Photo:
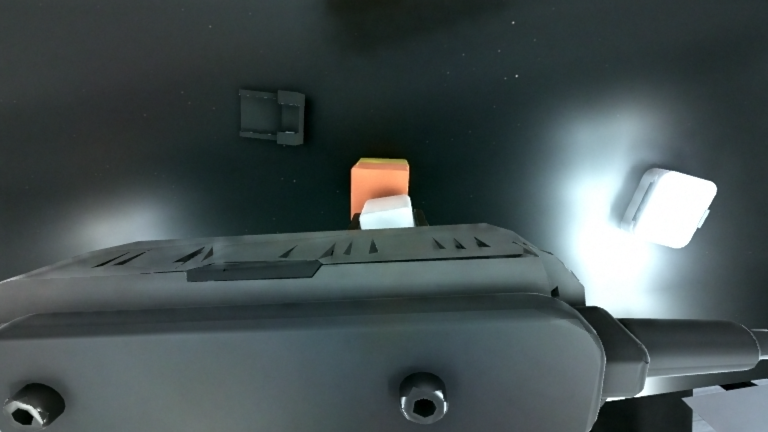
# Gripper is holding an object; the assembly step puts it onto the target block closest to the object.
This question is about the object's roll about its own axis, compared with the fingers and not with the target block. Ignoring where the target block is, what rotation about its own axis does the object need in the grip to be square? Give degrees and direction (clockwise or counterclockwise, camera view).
5° clockwise
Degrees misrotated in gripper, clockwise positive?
-5°
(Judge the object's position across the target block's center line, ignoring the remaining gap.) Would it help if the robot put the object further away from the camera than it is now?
No
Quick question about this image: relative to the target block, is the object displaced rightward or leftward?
It's displaced rightward.
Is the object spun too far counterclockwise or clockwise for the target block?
Counterclockwise
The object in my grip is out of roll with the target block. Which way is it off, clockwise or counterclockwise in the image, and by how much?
Counterclockwise, by 11°.
